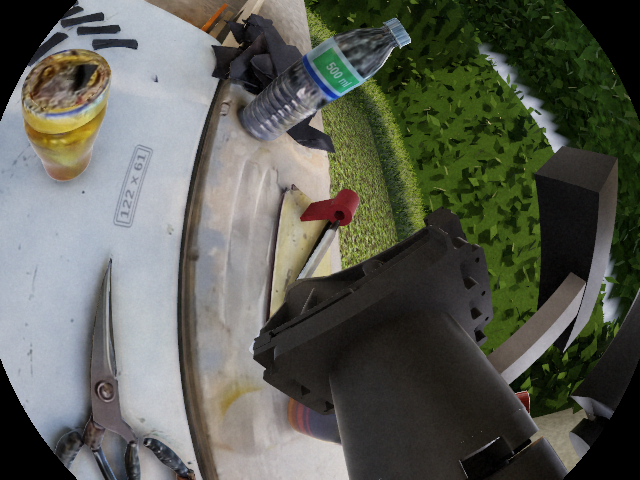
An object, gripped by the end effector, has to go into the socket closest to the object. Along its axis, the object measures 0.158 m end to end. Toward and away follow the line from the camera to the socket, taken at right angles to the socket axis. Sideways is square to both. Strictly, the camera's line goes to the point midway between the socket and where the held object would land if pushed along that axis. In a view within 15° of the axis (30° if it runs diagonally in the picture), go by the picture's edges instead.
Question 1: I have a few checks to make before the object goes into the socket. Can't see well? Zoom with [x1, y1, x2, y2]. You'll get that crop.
[300, 170, 400, 270]
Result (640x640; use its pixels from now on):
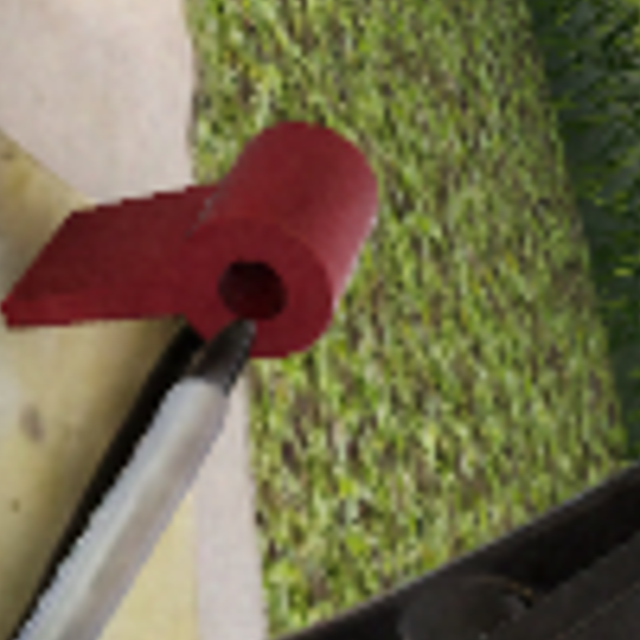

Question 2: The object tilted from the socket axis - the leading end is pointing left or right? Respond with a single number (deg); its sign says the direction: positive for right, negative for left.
2

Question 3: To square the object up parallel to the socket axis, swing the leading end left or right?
Left

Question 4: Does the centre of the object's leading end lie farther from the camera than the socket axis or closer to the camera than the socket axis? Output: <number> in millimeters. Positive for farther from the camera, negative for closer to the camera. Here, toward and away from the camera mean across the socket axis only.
0

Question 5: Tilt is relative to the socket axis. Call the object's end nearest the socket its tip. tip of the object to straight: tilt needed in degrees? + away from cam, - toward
+2°

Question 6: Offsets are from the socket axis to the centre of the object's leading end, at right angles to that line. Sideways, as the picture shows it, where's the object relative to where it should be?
Too far right

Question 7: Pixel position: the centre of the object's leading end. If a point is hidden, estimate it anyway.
(245, 325)

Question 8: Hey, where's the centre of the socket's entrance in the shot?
(251, 291)

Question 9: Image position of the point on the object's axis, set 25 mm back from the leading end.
(192, 413)

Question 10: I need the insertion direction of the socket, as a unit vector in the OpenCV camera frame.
[0.34, -0.59, 0.73]

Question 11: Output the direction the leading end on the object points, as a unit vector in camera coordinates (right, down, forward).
[0.39, -0.60, 0.70]

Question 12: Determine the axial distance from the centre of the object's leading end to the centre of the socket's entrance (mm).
9

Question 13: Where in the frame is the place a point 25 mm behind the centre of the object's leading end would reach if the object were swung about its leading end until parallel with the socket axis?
(200, 413)

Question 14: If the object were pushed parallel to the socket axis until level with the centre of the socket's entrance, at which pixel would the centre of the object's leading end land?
(260, 297)
